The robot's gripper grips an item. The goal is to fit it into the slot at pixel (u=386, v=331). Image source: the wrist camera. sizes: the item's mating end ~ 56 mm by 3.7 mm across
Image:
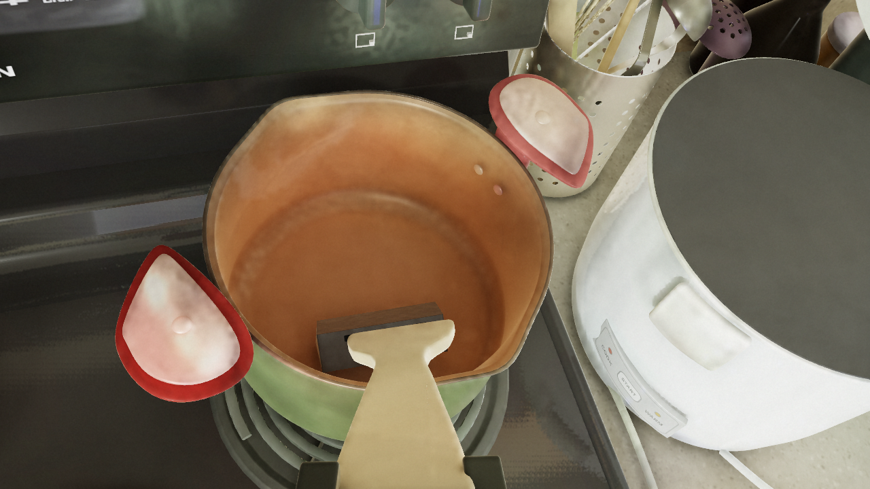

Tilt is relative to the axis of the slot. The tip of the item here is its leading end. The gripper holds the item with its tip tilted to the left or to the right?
The tip is tilted to the right.

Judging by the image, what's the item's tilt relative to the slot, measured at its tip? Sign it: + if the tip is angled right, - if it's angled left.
3°

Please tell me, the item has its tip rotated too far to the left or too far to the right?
Too far to the right.

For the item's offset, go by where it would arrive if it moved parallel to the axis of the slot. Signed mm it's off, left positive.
-10 mm

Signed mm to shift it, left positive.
10 mm

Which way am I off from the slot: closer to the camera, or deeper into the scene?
Closer to the camera.

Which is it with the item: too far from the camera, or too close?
Too close to the camera, 25 mm.

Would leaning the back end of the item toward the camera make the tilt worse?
Yes
